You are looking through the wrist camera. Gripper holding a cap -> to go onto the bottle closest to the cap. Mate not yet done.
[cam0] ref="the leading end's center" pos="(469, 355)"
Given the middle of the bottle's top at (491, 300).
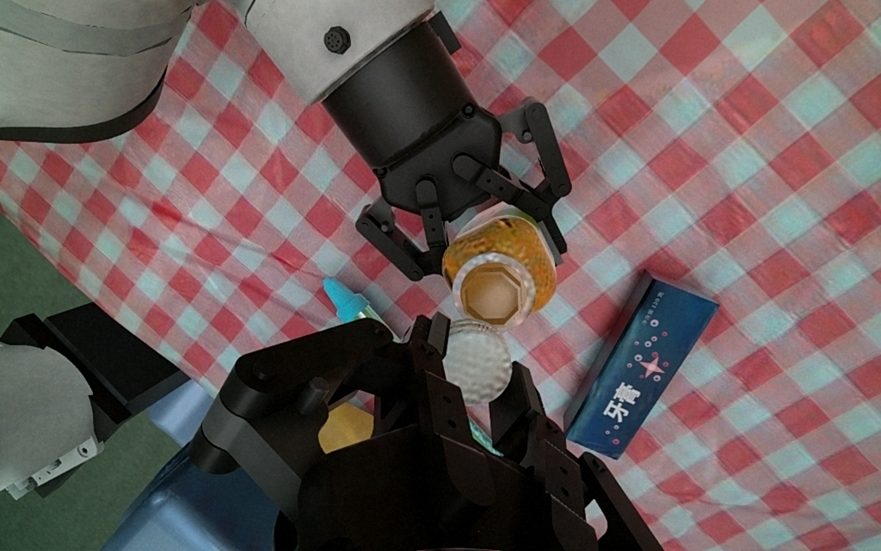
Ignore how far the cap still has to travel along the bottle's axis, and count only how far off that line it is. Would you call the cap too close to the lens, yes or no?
No
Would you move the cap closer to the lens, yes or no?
Yes
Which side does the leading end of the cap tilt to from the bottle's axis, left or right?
left
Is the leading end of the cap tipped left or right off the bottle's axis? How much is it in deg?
8 deg left
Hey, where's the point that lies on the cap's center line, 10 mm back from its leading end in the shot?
(469, 366)
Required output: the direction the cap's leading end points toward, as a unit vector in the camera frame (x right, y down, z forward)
[0.05, -0.27, 0.96]
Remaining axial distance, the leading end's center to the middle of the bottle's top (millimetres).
23.6 mm
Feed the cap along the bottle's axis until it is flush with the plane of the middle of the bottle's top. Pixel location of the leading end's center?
(475, 334)
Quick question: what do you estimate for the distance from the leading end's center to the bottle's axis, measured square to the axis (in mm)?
19.9
